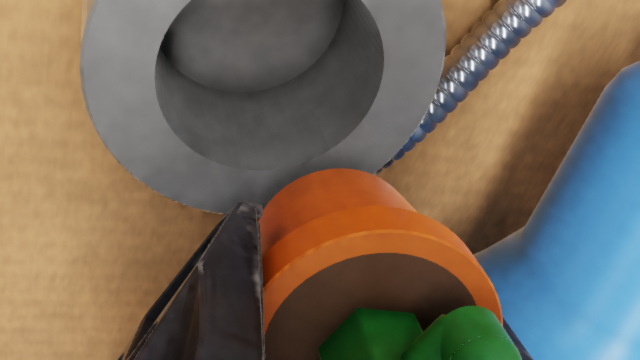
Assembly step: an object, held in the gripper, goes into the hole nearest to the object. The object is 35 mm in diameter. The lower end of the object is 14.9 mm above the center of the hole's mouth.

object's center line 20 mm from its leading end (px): (359, 312)
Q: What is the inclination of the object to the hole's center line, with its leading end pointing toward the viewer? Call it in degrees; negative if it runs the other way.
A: -15
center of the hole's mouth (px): (272, 78)
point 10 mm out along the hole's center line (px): (284, 112)
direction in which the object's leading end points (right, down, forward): [-0.16, -0.40, 0.90]
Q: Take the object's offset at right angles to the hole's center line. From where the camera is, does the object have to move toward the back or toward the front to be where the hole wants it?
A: front
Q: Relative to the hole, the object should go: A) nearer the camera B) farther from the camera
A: A
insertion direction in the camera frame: [-0.23, -0.61, 0.76]
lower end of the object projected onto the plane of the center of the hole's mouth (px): (314, 187)
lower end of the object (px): (334, 243)
